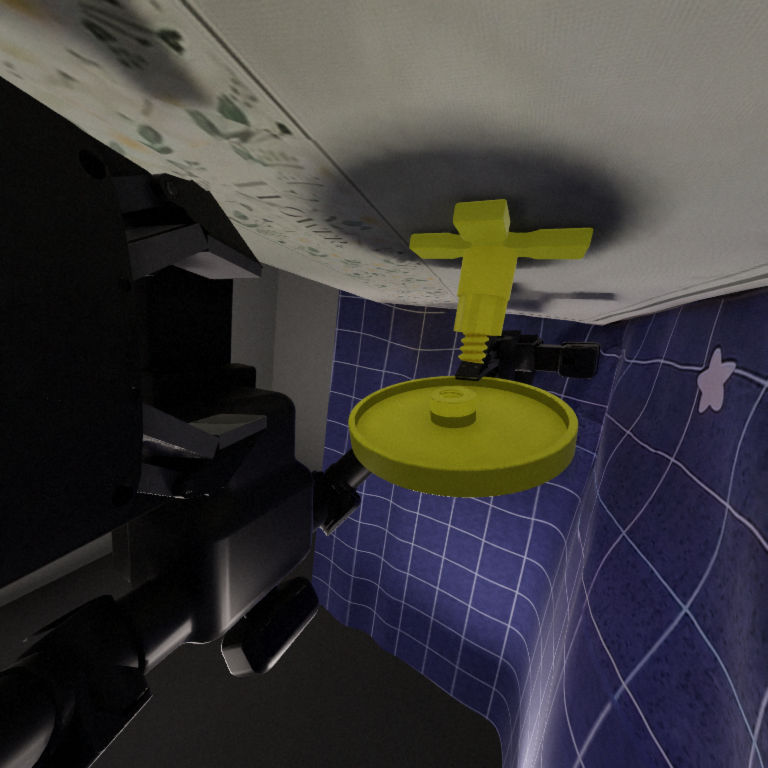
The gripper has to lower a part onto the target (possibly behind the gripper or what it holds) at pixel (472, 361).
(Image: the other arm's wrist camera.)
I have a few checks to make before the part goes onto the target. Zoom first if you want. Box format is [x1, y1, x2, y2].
[390, 350, 520, 480]
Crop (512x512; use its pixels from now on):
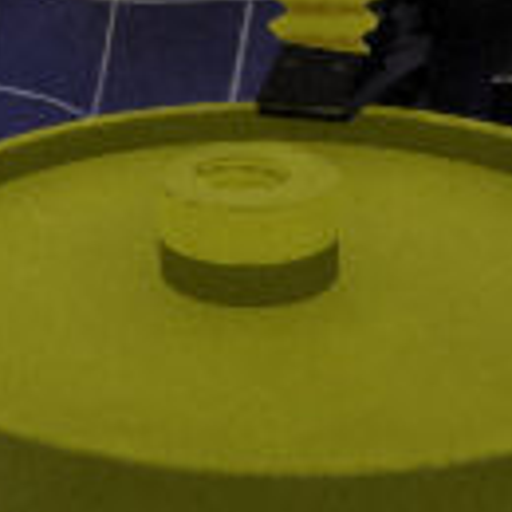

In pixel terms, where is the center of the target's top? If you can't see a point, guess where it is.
[323, 44]

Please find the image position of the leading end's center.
[245, 173]

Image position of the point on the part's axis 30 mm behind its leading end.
[248, 290]

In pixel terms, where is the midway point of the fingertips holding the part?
[303, 151]

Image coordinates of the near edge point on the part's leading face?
[240, 207]

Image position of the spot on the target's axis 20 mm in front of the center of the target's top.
[307, 134]

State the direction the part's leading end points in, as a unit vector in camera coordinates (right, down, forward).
[-0.10, -0.95, -0.31]

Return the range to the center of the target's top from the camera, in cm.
25.9 cm

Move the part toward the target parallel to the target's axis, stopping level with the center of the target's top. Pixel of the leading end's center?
[269, 35]

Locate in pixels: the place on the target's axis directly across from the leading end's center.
[297, 188]

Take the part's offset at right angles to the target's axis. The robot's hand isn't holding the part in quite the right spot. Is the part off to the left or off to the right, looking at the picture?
It's off to the left.

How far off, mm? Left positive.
11.8 mm

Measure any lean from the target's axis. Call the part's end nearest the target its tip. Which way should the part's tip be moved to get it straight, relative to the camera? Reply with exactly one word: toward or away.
away

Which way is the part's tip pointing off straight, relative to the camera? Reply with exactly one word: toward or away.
toward

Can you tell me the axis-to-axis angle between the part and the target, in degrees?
15°

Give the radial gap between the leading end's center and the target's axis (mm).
13.9 mm
